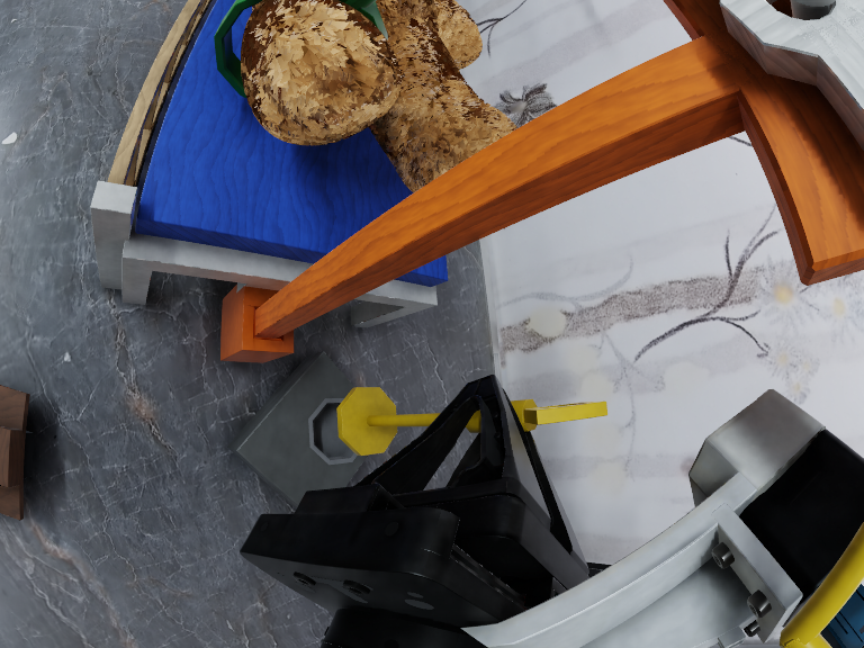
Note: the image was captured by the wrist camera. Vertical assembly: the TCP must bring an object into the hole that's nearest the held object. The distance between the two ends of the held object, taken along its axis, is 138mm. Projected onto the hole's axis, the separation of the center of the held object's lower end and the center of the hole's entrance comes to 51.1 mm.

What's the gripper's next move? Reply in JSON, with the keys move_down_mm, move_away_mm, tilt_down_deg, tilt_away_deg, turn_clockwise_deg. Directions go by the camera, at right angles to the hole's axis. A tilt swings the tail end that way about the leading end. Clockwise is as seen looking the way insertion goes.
{"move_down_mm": 7.1, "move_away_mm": 11.8, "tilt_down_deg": 0, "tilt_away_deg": -1, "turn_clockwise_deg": 0}
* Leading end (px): (365, 420)
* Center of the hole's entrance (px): (338, 431)
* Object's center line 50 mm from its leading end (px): (426, 420)
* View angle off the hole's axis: 30°
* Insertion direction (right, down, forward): [-0.69, 0.19, 0.70]
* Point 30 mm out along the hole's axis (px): (362, 432)
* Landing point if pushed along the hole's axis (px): (324, 420)
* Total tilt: 1°
